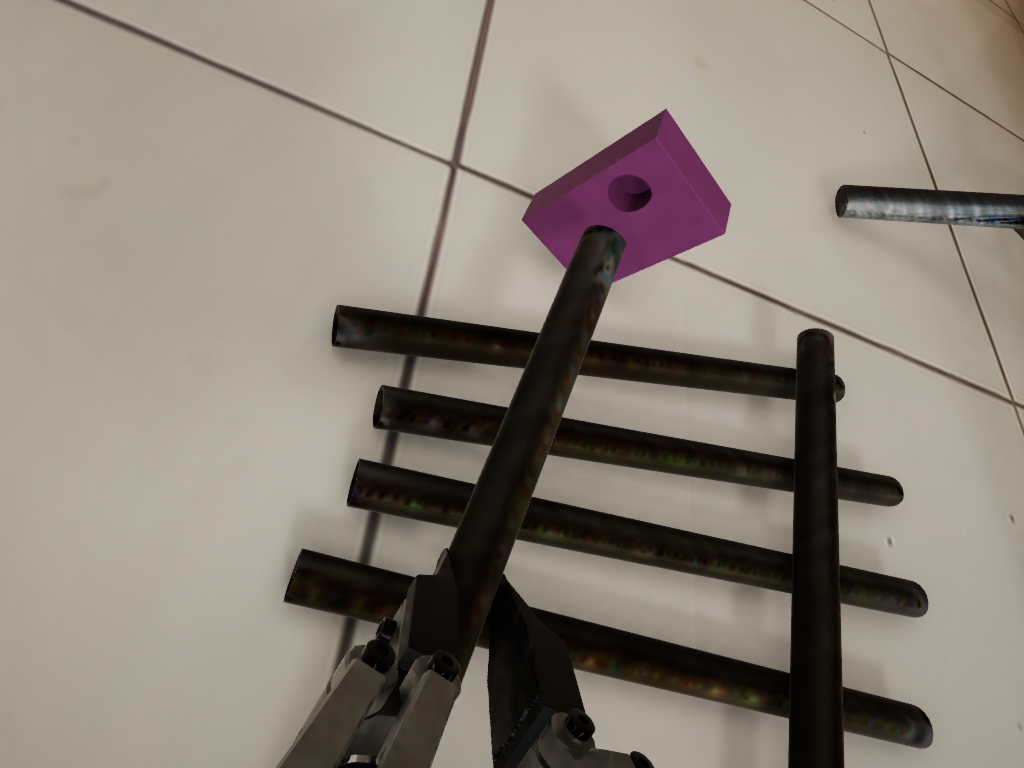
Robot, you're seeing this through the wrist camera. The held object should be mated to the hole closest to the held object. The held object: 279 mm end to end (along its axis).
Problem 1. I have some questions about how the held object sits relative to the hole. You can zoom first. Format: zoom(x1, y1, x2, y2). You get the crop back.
zoom(500, 120, 740, 360)
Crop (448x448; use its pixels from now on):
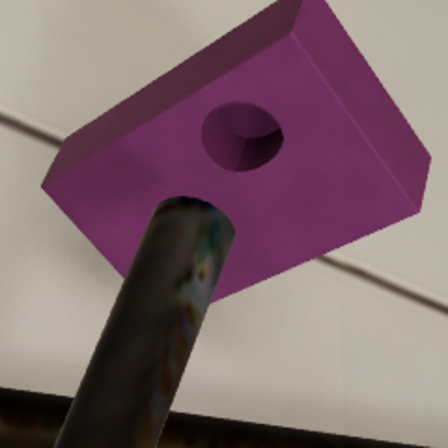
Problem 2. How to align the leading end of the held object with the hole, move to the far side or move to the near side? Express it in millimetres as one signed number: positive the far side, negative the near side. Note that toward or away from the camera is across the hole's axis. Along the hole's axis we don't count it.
0.3
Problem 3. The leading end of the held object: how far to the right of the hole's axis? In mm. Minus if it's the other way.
-3.0
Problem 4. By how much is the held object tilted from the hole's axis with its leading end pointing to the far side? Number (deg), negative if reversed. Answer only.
-8
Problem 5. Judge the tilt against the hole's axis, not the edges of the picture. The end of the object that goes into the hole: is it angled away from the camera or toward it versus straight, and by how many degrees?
Toward the camera, 8°
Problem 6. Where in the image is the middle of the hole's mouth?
(241, 138)
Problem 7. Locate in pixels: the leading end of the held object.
(193, 228)
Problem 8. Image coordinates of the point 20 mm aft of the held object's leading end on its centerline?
(165, 298)
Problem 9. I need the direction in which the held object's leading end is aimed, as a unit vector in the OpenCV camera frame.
[0.36, -0.83, 0.43]
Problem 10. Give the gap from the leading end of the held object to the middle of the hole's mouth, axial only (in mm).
34.7
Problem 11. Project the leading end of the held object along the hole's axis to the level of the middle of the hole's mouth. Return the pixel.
(229, 132)
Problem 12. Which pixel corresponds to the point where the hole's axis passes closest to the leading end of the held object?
(205, 233)
